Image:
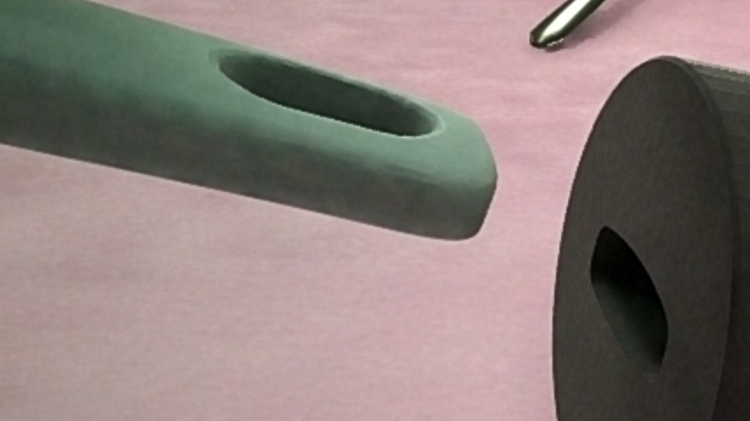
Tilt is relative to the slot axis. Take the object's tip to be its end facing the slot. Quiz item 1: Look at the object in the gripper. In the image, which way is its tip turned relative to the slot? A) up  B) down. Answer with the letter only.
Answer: B
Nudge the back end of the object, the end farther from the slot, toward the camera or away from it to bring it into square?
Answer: Away from it
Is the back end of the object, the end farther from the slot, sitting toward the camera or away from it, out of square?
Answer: Toward the camera
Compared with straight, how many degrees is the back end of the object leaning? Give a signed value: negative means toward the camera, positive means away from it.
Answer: -4.2°
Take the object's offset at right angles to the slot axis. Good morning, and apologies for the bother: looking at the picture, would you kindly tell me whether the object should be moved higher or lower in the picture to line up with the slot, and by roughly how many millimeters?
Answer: Lower, by 10.2 mm
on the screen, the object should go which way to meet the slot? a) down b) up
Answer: a
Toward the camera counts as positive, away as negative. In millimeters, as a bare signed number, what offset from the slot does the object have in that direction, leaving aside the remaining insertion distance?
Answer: -1.3
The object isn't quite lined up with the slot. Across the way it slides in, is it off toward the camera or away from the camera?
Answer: away
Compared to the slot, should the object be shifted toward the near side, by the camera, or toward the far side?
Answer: Toward the near side, 1.3 mm.
